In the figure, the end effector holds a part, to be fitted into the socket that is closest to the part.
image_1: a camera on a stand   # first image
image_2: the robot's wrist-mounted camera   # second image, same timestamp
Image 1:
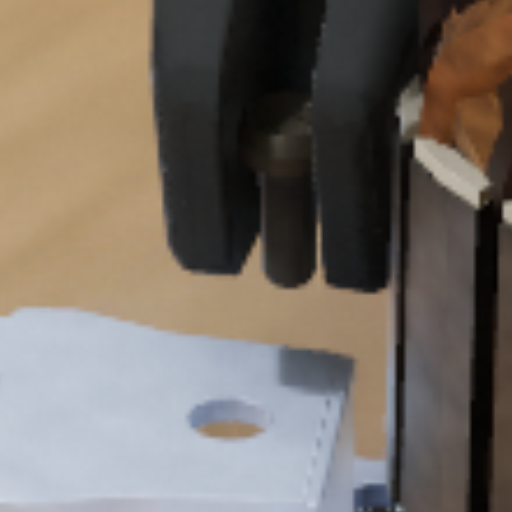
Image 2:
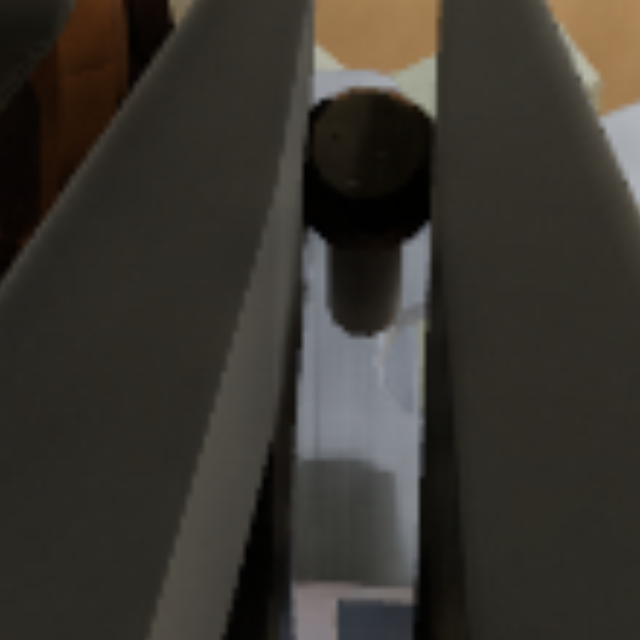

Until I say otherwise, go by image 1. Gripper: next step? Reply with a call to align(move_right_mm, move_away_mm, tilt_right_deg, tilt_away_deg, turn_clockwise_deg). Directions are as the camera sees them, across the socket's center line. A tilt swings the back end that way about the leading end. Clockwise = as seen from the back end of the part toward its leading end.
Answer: align(-2.9, -1.1, 2, 5, 0)
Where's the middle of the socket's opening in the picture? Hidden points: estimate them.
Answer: (230, 418)
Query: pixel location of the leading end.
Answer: (289, 276)
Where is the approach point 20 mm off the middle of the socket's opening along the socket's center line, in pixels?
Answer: (235, 70)
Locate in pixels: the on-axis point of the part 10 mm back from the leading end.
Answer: (286, 111)
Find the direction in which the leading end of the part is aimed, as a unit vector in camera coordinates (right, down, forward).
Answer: [0.02, 0.79, 0.61]
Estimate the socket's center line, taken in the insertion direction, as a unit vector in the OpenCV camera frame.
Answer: [-0.01, 0.85, 0.53]
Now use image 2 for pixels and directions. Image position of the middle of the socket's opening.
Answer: (434, 358)
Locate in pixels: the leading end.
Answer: (364, 307)
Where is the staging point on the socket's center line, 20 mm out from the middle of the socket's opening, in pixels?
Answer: (439, 90)
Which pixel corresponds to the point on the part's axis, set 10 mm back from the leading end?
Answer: (367, 141)
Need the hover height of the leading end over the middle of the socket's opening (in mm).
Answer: 8
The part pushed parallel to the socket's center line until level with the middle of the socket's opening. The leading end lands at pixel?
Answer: (365, 402)
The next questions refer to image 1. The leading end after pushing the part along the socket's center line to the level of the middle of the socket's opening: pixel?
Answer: (287, 408)
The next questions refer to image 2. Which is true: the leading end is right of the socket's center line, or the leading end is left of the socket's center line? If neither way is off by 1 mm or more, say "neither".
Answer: Left
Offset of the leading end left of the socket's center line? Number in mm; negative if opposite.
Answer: 3
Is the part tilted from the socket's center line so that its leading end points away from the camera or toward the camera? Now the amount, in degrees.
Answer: 6 degrees toward
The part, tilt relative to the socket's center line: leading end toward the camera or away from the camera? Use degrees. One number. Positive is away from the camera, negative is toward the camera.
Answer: -6
